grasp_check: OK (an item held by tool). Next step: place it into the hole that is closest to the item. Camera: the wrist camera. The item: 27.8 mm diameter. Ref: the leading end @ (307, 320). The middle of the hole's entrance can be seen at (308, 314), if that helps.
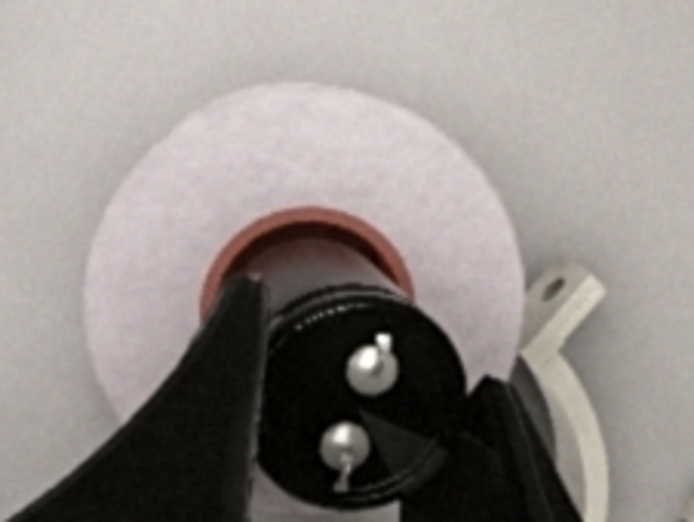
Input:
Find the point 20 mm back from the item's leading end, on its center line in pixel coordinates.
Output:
(327, 354)
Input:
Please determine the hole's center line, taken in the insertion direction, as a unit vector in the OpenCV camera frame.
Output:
[-0.05, -0.19, 0.98]
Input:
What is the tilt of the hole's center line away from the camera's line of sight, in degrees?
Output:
15.6
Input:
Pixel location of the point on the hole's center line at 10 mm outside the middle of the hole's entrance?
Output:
(313, 331)
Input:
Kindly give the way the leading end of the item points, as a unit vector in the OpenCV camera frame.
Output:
[-0.12, -0.17, 0.98]
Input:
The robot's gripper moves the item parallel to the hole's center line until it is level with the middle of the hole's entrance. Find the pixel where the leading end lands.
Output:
(305, 315)
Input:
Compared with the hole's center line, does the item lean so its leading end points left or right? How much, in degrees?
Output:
3.8° left
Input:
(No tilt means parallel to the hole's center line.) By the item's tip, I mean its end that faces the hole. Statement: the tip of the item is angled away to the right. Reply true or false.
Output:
false
